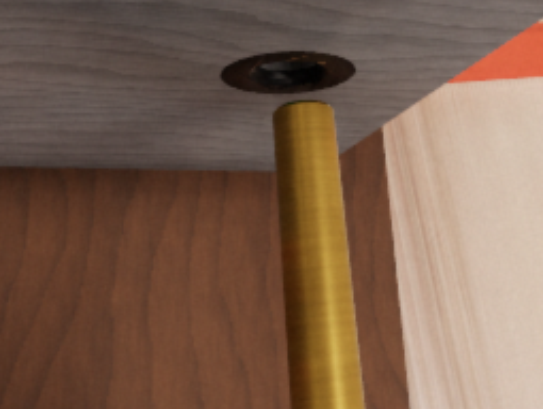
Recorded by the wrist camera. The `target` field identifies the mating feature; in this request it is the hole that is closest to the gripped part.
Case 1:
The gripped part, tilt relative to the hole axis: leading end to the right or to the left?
Left
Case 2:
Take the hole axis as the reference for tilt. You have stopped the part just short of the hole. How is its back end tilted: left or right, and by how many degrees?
Right, 3°
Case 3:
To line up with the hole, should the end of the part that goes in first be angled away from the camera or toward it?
toward
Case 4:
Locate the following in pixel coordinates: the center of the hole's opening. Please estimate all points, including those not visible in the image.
(288, 72)
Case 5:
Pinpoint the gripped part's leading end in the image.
(302, 108)
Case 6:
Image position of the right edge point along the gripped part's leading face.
(333, 106)
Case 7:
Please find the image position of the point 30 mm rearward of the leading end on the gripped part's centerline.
(325, 375)
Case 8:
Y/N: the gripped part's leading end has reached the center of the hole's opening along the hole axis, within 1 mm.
No
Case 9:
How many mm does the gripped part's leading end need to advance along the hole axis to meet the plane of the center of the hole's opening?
4.7 mm
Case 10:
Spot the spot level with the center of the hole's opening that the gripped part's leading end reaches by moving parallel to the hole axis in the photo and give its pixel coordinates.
(301, 73)
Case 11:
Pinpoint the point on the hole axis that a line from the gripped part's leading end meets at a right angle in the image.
(289, 108)
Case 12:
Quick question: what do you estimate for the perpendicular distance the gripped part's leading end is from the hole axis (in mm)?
1.8 mm
